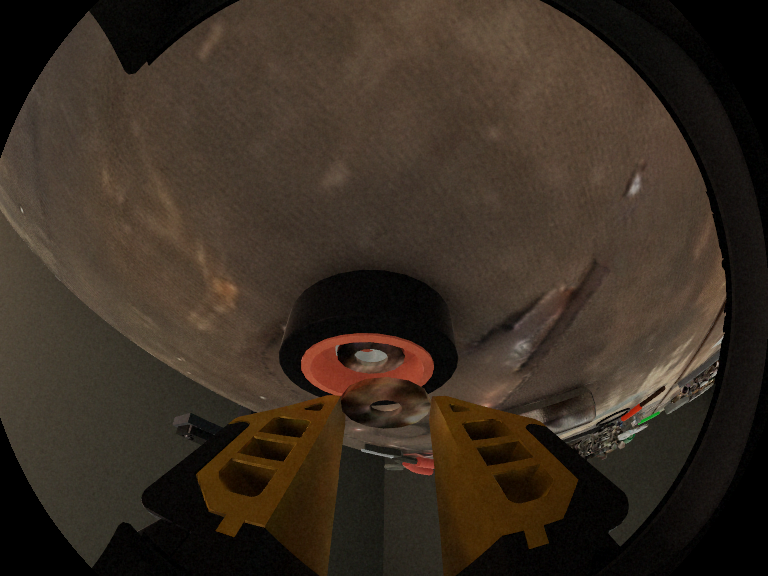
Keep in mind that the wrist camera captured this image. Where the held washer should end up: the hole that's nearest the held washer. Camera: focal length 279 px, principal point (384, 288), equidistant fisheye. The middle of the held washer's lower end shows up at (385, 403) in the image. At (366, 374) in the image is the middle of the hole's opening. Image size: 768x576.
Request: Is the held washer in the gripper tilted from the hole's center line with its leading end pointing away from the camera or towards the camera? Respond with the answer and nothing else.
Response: Away
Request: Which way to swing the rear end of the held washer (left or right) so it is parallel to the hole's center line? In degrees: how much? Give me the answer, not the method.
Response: 1° right
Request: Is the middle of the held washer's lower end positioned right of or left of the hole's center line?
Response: Right
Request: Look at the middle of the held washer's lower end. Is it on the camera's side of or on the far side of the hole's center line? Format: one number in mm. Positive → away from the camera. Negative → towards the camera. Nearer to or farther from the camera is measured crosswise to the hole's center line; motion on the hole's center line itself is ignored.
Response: -6.0
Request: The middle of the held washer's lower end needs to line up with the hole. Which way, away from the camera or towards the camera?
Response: Away
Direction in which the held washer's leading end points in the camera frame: [0.01, -0.56, 0.83]
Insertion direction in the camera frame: [0.01, -0.70, 0.71]
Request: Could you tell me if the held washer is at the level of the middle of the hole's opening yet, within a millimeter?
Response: No
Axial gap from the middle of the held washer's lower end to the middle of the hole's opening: 14.1 mm
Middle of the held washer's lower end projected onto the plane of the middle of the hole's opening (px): (385, 367)
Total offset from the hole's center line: 9.4 mm
